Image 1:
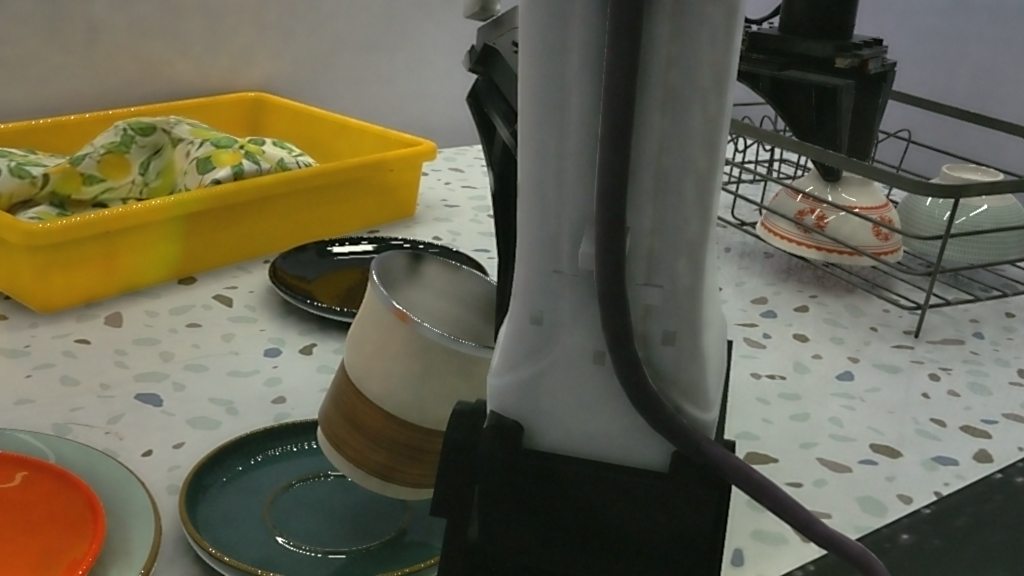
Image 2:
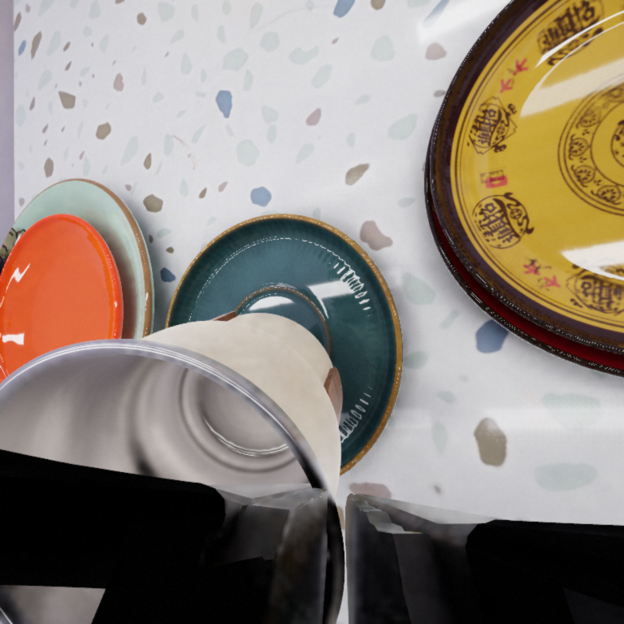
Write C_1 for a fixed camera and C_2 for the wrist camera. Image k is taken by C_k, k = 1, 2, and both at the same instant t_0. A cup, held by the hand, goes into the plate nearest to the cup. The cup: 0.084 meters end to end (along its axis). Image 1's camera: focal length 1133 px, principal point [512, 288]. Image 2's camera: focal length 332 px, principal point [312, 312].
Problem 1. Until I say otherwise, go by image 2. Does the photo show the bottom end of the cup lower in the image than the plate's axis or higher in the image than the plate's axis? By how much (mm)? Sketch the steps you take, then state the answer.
Leading end at [263, 385], plate at [262, 348]
Gap along the axis ≈ 22.4 mm
Pushed straight in, it lands at [288, 379]
Its miss has a component of 34.1 px down in the image
Scale that way ≈ 2.0 px/mm
Offset = 34.1 / 2.0 = 17.0 mm
Final answer: lower, 17.0 mm
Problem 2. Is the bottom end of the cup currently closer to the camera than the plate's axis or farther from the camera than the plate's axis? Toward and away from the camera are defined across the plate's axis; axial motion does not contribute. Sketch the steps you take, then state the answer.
Image 2: leading end at [263, 385], plate at [262, 348]
Image 1: leading end at [384, 454], plate at [338, 489]
Let g be the gap along the axis, d the offset away from image 2's camera, and s the offset downward in image 2
s ≈ 17.0 mm
In image 2 it looks 0.5 mm out along the axis: 0.55 g + 0.83 d - 0.08 s = 0.5
In image 1 it looks 15.4 mm out along the axis: 0.85 g - 0.29 d - 0.43 s = 15.4
Solving: g = 22.4 mm, d = -12.6 mm
Final answer: closer
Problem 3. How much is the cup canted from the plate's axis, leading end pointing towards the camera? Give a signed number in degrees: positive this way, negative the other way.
-14
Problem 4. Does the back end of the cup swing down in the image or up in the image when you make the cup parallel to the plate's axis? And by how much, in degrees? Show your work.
Leading end at [263, 385]
50 mm back along its center line: [212, 448]
If it were straight, that would be at [170, 409]
The difference has a component of 43.7 px down in the image
At about 3.57 px/mm, that's 43.7 / 3.57 = 12.2 mm
Its back end leans asin(12.2 / 50) = 14° that way, so its leading end points up in the image
Final answer: up, 14°
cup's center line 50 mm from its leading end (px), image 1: [427, 363]
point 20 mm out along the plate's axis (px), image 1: [339, 451]
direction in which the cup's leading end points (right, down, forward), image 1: [-0.41, 0.84, 0.36]
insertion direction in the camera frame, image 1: [-0.08, 0.93, 0.36]
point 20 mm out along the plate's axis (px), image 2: [238, 350]
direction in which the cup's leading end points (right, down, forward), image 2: [0.14, -0.14, 0.98]
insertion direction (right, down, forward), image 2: [0.41, 0.06, 0.91]
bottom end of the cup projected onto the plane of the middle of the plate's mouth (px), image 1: [382, 497]
